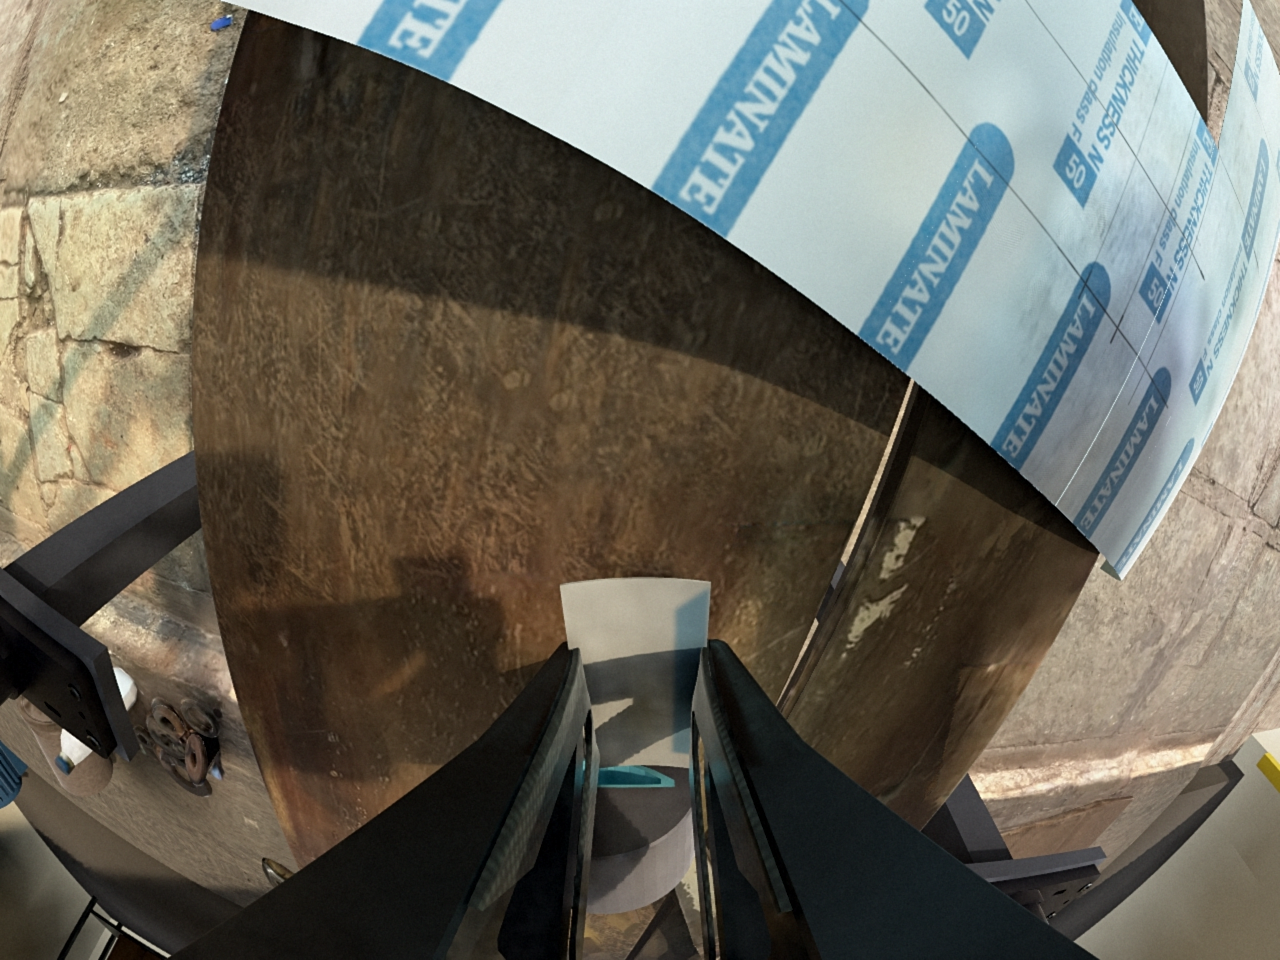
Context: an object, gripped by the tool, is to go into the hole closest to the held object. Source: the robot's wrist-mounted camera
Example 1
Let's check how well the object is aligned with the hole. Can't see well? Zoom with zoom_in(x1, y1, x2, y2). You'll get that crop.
zoom_in(470, 460, 850, 840)
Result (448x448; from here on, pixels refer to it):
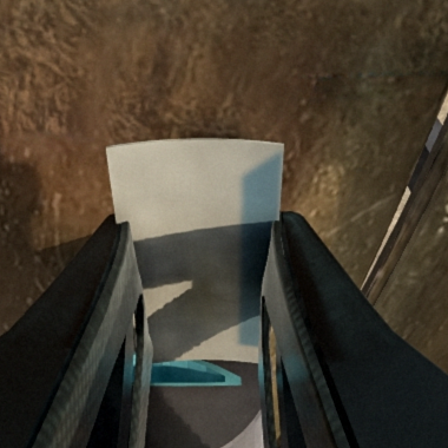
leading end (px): (203, 362)
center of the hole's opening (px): (149, 367)
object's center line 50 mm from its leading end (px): (194, 142)
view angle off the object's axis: 33°
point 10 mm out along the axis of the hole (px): (144, 332)
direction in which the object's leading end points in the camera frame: [0.02, 0.89, 0.46]
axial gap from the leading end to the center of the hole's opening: 5 mm
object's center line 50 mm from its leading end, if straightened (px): (193, 119)
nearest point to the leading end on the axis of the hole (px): (147, 352)
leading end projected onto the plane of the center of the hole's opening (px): (204, 377)

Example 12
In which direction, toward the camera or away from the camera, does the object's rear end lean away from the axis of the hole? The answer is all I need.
toward

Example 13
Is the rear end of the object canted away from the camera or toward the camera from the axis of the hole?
toward

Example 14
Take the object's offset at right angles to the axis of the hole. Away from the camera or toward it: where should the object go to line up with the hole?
Away from it

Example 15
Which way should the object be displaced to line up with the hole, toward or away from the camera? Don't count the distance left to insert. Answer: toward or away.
away
